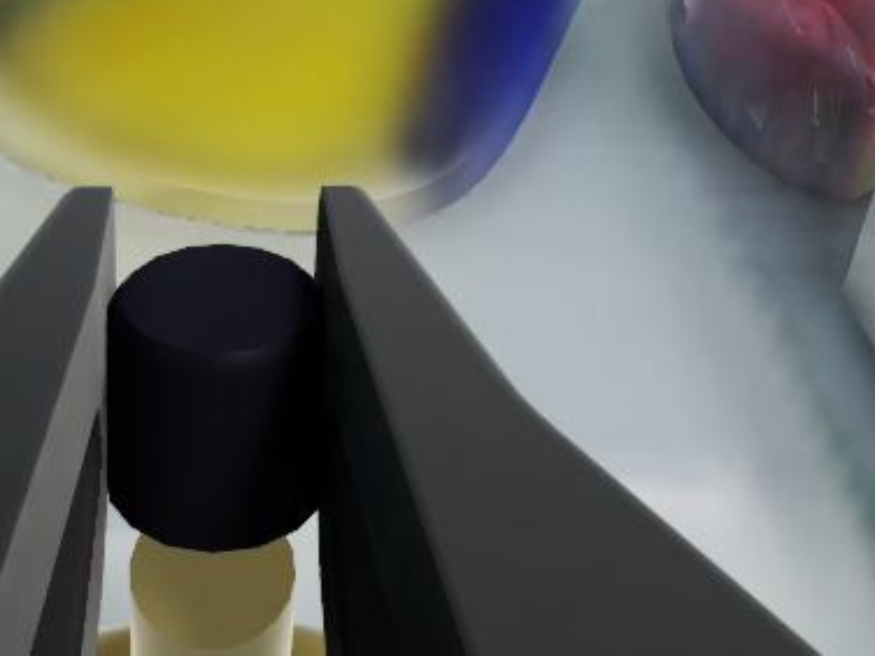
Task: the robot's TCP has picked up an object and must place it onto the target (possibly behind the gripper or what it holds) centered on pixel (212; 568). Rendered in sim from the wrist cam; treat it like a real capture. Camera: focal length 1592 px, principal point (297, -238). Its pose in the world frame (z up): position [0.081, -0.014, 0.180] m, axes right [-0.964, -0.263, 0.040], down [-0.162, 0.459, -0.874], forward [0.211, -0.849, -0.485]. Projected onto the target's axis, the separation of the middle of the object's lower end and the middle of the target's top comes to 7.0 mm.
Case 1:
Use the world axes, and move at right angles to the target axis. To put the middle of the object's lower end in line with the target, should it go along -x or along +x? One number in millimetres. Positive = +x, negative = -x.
0
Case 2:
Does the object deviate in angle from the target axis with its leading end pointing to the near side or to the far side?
Near side
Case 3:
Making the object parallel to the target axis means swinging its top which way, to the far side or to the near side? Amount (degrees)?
16° to the near side
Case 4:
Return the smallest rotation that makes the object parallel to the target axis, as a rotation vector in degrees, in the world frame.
[-16, -5, 0]
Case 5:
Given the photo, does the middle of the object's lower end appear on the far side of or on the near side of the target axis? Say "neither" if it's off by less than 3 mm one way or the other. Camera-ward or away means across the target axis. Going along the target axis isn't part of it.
neither
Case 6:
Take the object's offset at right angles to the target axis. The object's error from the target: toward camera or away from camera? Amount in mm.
Away from camera, 2 mm.
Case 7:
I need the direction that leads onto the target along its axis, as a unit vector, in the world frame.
[0.00, 0.00, -1.00]
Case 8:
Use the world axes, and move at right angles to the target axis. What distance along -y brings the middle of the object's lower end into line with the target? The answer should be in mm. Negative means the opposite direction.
-2
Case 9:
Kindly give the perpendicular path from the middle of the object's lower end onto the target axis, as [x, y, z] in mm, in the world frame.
[-0.3, 1.7, 0.0]
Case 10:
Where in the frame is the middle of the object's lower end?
(217, 480)
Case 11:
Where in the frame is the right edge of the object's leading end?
(329, 480)
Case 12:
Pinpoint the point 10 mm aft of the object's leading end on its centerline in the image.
(219, 349)
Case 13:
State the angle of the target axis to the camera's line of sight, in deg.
34
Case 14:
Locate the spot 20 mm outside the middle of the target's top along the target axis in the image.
(217, 369)
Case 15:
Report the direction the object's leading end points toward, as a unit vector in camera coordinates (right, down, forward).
[-0.03, 0.98, 0.22]
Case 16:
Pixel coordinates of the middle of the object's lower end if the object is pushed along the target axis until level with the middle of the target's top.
(215, 546)
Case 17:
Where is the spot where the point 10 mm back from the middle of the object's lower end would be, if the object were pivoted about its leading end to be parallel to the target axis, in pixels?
(219, 379)
